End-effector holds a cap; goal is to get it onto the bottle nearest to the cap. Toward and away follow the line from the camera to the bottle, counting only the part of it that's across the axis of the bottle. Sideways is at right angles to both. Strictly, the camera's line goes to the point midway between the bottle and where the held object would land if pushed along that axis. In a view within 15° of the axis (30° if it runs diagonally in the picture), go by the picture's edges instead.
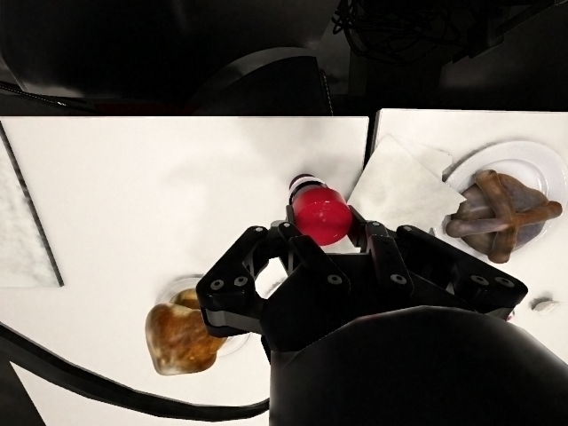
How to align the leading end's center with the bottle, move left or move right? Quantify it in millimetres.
left, 2.1 mm
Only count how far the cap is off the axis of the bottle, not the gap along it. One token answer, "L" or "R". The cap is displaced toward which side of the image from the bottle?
R
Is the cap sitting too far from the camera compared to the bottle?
Yes
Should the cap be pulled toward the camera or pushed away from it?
pulled
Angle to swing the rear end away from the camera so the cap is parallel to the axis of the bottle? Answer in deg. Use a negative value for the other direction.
-20.3
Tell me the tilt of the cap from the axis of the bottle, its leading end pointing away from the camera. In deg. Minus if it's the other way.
-20.3
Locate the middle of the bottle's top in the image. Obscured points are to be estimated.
[312, 205]
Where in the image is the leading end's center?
[318, 211]
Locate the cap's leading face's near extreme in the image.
[306, 191]
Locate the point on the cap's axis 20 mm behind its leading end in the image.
[322, 225]
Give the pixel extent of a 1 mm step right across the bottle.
1.0
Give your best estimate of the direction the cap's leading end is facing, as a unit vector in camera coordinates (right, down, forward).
[-0.03, -0.60, 0.80]
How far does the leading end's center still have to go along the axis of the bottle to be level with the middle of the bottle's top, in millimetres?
Can't tell exactly at this size: roughly 4 to 24 mm. A closer look would settle it.
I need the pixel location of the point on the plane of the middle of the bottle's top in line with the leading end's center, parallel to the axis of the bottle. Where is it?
[315, 206]
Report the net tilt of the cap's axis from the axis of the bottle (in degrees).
21.4°
